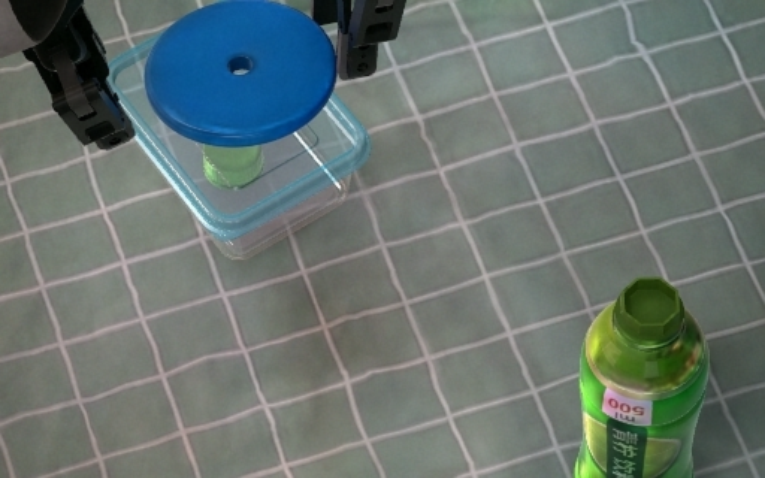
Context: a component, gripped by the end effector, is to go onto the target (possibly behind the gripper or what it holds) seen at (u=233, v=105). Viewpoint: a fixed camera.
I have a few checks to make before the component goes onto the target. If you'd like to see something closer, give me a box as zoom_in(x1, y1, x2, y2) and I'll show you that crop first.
zoom_in(0, 0, 470, 470)
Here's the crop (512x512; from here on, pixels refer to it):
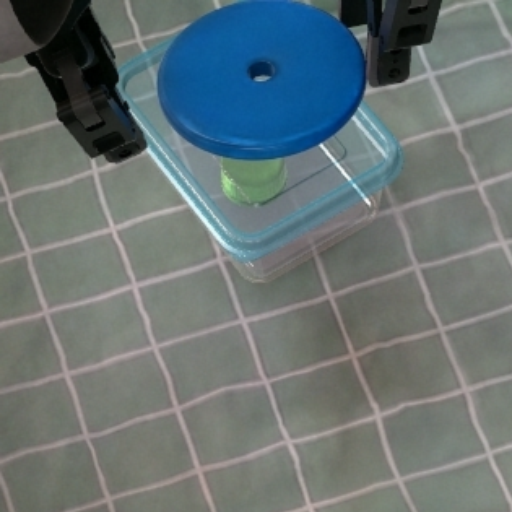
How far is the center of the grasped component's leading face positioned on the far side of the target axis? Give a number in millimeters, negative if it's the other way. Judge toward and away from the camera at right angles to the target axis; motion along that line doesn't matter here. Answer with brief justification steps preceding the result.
Lower end at [262, 85], target at [253, 115]
Gap along the axis ≈ 18.2 mm
Pushed straight on, it lands at [264, 106]
Its miss has a component of 7.8 px further from the camera
Scale that way ≈ 1.55 px/mm
Offset = 7.8 / 1.55 = 5.0 mm
Answer: 5.0
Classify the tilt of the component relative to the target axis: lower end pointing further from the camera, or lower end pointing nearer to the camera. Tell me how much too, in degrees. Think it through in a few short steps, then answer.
Lower end at [262, 85]
10 mm back along its center line: [261, 72]
If it were straight, that would be at [261, 74]
The difference has a component of 1.9 px further from the camera
At about 1.56 px/mm, that's 1.9 / 1.56 = 1.2 mm
Its top leans asin(1.2 / 10) = 7° that way, so its lower end points nearer to the camera
Answer: Nearer, 7 deg
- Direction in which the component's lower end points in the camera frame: [0.06, 0.64, 0.76]
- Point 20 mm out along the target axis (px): [251, 92]
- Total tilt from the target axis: 7 deg
